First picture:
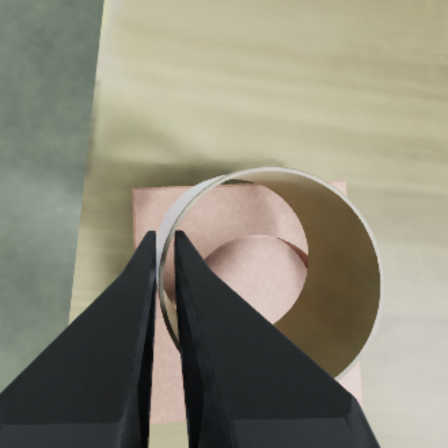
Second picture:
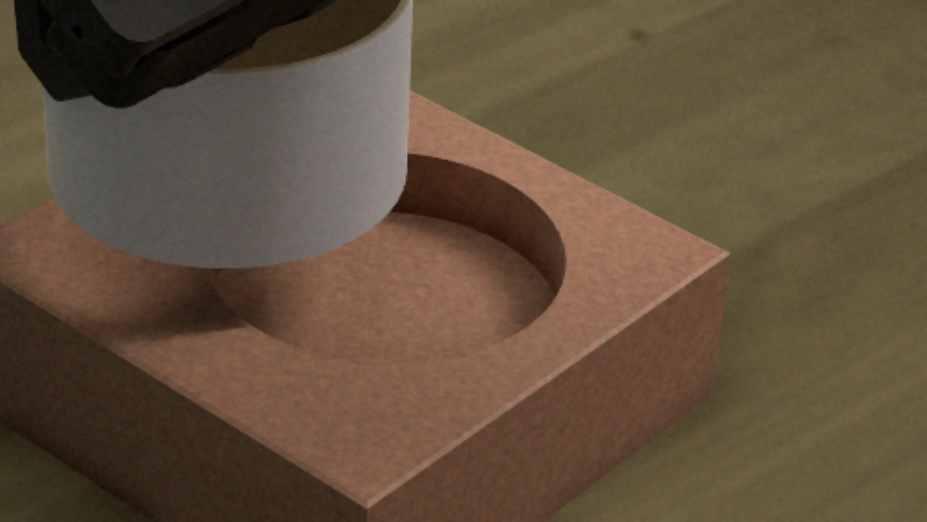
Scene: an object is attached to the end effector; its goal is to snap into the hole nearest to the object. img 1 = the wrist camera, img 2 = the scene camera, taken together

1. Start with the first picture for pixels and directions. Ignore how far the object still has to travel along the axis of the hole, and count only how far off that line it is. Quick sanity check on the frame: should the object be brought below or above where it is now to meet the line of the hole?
Below

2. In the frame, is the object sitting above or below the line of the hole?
Above

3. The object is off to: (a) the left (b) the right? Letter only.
a
